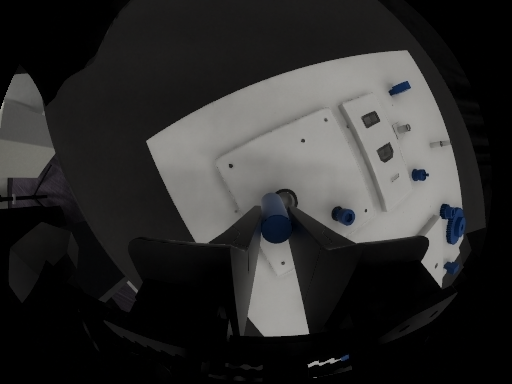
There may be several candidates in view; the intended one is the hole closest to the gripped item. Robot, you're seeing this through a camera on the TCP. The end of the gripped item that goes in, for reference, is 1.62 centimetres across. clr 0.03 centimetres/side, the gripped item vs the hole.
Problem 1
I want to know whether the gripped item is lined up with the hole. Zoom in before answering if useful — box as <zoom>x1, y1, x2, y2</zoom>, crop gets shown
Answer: <zoom>210, 140, 310, 240</zoom>
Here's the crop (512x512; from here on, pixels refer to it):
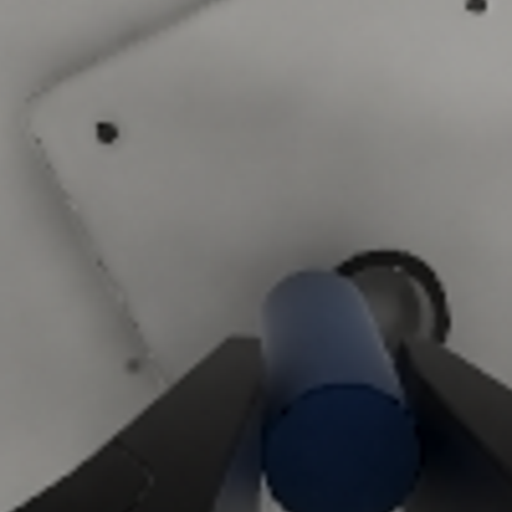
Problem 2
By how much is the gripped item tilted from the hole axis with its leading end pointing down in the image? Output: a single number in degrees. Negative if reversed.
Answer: -10
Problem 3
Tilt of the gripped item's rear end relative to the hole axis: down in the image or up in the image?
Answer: Down
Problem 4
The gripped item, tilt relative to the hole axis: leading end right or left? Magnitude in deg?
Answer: Right, 6°
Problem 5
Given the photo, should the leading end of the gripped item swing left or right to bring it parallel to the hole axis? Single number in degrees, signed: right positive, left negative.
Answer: -6
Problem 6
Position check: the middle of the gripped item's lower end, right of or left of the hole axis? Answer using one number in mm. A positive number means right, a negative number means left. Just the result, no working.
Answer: -11.0
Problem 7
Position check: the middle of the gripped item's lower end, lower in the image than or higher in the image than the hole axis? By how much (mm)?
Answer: Higher, 0.6 mm
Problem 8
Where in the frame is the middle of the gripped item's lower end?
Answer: (314, 321)
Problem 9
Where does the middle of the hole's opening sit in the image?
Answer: (381, 321)
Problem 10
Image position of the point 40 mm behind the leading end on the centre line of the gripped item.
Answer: (335, 421)
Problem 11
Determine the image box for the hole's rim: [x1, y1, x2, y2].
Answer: [326, 266, 434, 376]
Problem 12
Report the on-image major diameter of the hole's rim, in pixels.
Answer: 112 px
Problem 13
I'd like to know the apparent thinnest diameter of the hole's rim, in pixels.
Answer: 106 px
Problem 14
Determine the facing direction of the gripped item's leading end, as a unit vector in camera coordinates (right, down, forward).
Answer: [0.02, -0.21, 0.98]
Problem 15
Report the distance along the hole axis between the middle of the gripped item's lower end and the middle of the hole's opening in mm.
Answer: Hard to tell from nearly end-on: probably 0 to 7 mm. A side view would help.
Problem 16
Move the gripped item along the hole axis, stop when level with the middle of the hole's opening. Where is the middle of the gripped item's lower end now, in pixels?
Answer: (310, 319)
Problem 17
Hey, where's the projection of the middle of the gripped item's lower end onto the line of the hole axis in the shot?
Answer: (386, 324)
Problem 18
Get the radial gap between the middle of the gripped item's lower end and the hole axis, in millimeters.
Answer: 11.0 mm
